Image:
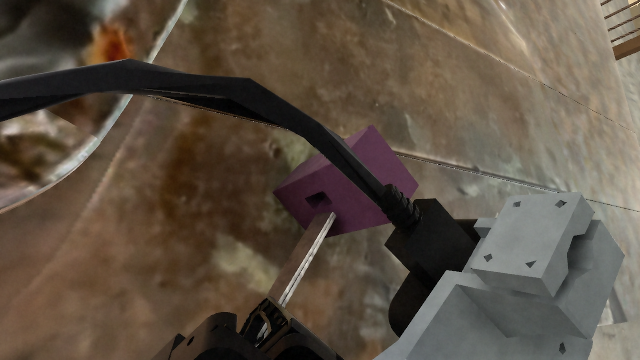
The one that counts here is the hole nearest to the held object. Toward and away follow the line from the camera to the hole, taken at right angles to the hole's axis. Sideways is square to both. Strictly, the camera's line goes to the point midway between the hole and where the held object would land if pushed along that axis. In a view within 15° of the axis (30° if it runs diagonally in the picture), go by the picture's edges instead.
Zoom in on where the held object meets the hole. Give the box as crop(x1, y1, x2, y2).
crop(260, 170, 390, 300)
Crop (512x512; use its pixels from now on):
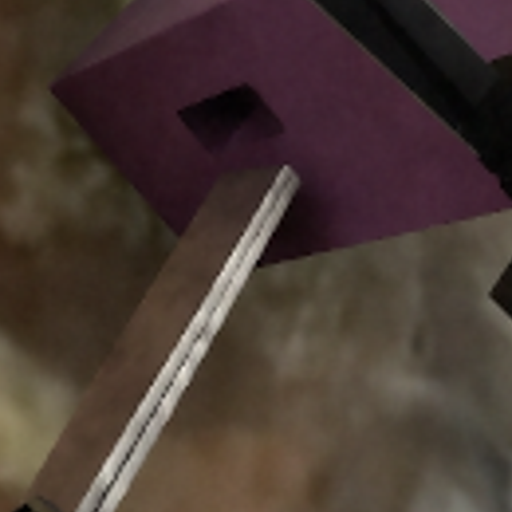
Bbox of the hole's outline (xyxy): [174, 81, 289, 157]
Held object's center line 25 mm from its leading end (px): (183, 308)
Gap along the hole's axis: 2 mm
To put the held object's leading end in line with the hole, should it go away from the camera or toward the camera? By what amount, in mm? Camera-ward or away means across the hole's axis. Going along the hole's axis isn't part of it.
3 mm toward
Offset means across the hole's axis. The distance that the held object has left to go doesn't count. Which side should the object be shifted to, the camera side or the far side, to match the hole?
The camera side, 3 mm.
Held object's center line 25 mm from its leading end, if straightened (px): (165, 294)
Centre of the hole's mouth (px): (229, 121)
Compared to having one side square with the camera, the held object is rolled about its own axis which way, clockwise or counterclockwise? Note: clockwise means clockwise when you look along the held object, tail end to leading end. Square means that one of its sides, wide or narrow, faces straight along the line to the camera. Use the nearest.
Clockwise
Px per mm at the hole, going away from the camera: 3.7
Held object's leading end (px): (261, 175)
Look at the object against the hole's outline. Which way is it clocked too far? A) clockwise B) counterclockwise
A
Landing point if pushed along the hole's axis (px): (268, 166)
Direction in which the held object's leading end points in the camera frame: [0.45, -0.69, 0.57]
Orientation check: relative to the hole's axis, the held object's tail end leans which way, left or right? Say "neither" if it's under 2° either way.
Right
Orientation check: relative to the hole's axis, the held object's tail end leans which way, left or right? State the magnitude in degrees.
7° right
